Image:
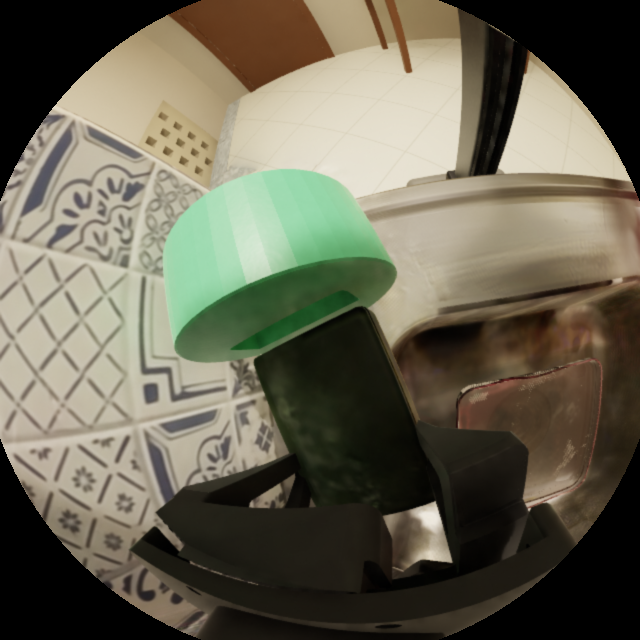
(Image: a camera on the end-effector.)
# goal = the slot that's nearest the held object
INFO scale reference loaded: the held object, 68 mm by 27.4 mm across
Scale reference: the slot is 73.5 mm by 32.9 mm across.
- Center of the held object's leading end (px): (309, 333)
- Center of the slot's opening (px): (291, 325)
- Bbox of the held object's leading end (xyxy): [248, 301, 370, 358]
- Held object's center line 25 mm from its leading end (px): (327, 378)
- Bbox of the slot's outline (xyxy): [224, 287, 359, 350]
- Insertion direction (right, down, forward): [-0.36, -0.90, 0.22]
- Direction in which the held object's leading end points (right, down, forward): [-0.38, -0.90, 0.23]
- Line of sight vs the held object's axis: 79.1°
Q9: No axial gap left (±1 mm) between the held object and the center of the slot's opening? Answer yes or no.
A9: No
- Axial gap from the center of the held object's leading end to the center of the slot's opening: 8 mm
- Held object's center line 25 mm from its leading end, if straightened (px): (326, 378)
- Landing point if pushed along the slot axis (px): (303, 319)
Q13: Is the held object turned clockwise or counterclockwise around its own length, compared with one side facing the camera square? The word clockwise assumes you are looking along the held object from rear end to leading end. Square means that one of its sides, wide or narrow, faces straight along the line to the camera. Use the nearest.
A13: Counterclockwise
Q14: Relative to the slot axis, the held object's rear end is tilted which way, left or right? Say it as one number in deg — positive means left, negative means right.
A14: -1.0
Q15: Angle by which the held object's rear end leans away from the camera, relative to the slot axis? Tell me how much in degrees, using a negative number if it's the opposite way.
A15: -0.2
